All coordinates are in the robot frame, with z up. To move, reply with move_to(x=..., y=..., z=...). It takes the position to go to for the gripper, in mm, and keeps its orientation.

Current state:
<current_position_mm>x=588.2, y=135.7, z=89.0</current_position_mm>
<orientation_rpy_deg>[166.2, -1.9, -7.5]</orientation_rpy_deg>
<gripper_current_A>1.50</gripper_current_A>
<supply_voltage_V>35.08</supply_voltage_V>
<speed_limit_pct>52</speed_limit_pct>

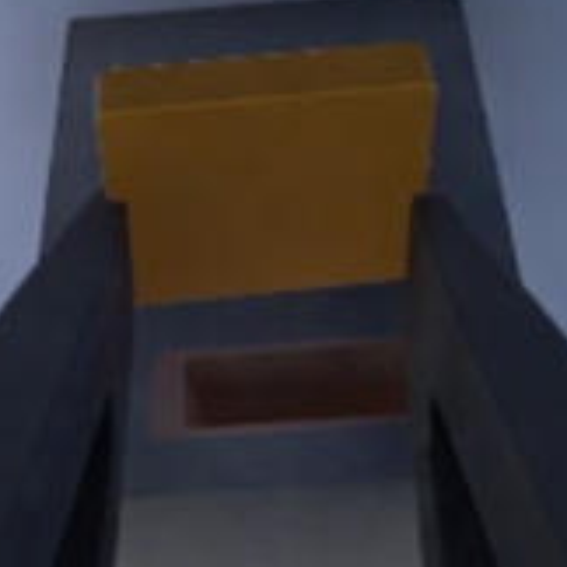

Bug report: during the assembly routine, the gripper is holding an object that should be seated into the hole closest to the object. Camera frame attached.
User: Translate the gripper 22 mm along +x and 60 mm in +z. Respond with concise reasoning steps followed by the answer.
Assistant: Now at x=588.2, y=135.7, z=89.0
Move by x=22.0, y=0.0, z=60.0
x: 588.2 + 22.0 = 610.2
y: 135.7 + 0.0 = 135.7
z: 89.0 + 60.0 = 149.0
Final answer: move_to(x=610.2, y=135.7, z=149.0)
